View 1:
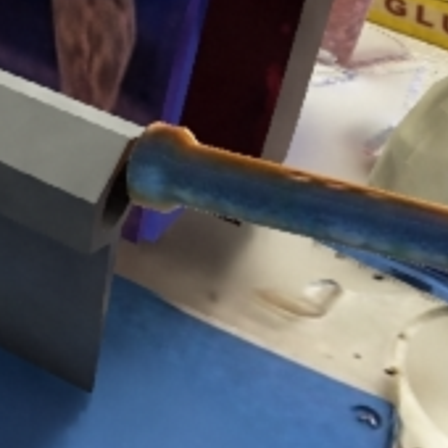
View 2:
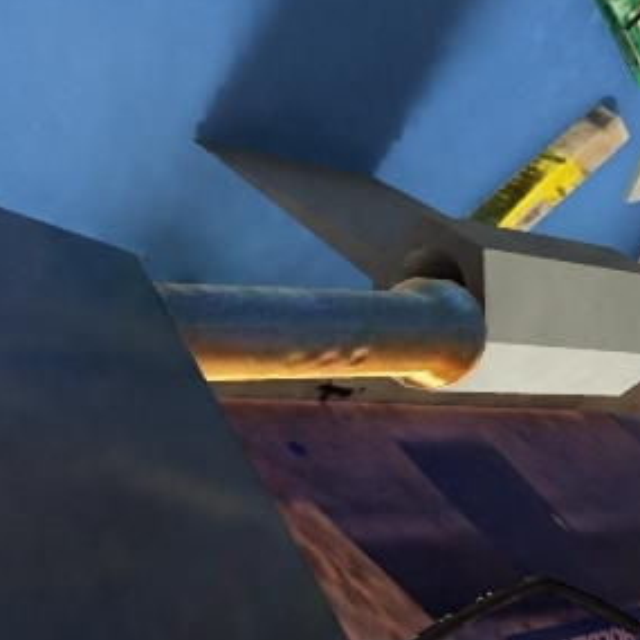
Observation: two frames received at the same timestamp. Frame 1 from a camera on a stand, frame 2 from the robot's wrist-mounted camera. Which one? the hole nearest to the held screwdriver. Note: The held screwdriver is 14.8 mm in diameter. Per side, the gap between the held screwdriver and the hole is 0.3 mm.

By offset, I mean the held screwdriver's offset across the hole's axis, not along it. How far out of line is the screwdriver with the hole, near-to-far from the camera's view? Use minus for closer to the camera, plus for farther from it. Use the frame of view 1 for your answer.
-3.6 mm
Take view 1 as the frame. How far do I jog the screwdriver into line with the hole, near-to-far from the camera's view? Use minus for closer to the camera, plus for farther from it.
+3.6 mm
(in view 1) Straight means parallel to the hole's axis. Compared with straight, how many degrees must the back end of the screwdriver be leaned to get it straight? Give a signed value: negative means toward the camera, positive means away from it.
+12°
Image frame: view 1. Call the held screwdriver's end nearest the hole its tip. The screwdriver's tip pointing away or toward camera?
away
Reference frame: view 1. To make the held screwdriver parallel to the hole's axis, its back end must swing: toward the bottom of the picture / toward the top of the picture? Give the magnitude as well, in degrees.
down, 7°
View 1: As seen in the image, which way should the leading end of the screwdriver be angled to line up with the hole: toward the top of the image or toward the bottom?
top
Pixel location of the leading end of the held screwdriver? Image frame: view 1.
[142, 162]
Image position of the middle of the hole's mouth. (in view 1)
[122, 192]
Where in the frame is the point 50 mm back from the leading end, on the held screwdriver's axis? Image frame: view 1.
[426, 233]
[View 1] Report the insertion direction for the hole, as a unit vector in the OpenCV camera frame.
[-0.89, -0.34, 0.30]
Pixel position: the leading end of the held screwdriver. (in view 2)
[442, 333]
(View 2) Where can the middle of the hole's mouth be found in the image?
[425, 299]
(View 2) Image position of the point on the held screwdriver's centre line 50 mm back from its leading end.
[212, 332]
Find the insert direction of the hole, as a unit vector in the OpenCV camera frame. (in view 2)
[0.74, 0.15, 0.65]
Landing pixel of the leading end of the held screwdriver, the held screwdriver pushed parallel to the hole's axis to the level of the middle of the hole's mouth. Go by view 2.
[452, 334]
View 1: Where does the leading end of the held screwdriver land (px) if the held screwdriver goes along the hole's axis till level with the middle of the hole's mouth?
[131, 157]
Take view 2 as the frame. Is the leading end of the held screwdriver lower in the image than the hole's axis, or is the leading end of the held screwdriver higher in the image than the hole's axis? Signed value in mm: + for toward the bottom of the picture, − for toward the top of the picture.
4.5
